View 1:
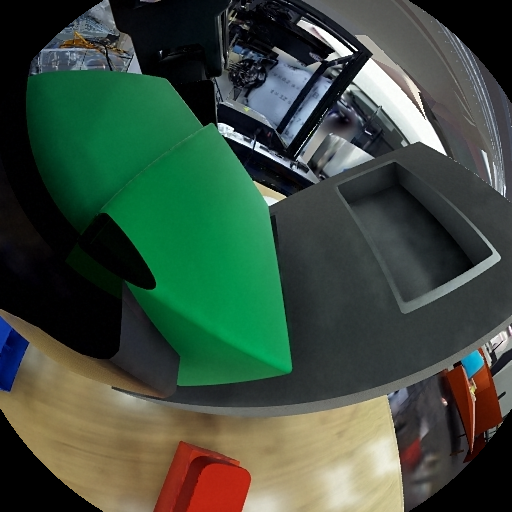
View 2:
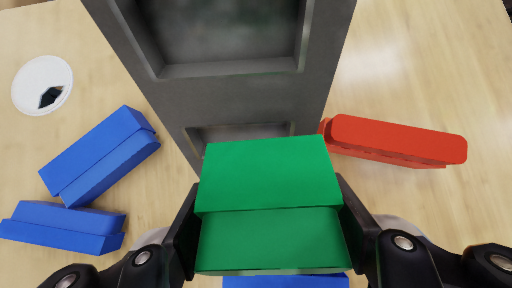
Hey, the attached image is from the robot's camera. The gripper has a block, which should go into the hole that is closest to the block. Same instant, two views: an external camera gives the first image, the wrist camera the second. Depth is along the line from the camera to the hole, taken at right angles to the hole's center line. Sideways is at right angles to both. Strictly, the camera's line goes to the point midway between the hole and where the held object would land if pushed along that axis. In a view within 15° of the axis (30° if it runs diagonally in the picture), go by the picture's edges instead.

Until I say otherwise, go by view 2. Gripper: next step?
Twist the block 3° clockwise, as seen from its tail end. Move the block 16.0 mm left and 9.4 mm away from the camera. Then push it straight in.
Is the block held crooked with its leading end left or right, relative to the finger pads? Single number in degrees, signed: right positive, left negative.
1
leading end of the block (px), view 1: (230, 277)
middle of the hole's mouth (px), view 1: (242, 276)
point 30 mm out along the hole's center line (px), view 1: (195, 227)
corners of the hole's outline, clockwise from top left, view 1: (220, 241), (275, 214), (288, 342), (199, 358)
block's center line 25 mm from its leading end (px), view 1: (172, 218)
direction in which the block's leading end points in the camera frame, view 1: [0.50, 0.62, 0.60]
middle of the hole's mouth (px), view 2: (240, 142)
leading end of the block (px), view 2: (265, 155)
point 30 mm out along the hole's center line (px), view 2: (238, 181)
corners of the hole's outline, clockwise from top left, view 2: (183, 127), (291, 122), (286, 154), (200, 158)
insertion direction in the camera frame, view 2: [-0.01, -0.79, 0.62]
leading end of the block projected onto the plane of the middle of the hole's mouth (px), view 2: (263, 133)
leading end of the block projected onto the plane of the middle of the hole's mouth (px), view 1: (259, 304)
